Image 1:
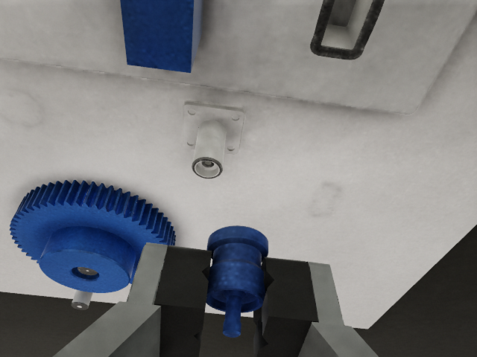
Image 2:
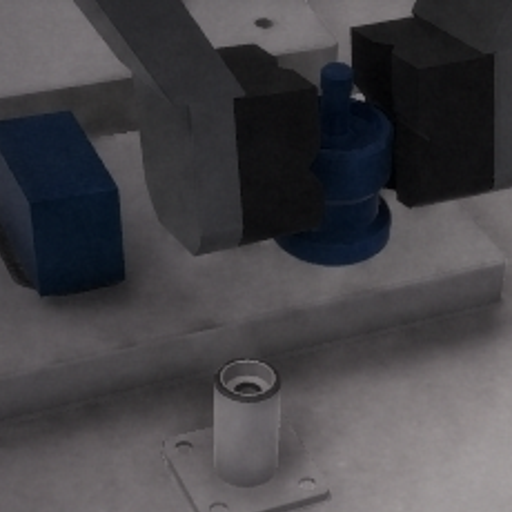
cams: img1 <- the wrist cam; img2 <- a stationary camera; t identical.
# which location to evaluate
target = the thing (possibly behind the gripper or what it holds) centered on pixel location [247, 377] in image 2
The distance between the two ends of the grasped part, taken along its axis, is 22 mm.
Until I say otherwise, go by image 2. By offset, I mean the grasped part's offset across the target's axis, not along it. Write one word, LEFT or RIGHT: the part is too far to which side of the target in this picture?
RIGHT
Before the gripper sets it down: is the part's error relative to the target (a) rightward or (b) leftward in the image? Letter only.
a
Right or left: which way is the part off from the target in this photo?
It's off to the right.
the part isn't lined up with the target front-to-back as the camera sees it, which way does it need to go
forward, toward the camera
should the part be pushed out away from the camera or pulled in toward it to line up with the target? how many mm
pulled in toward the camera, 3.1 mm
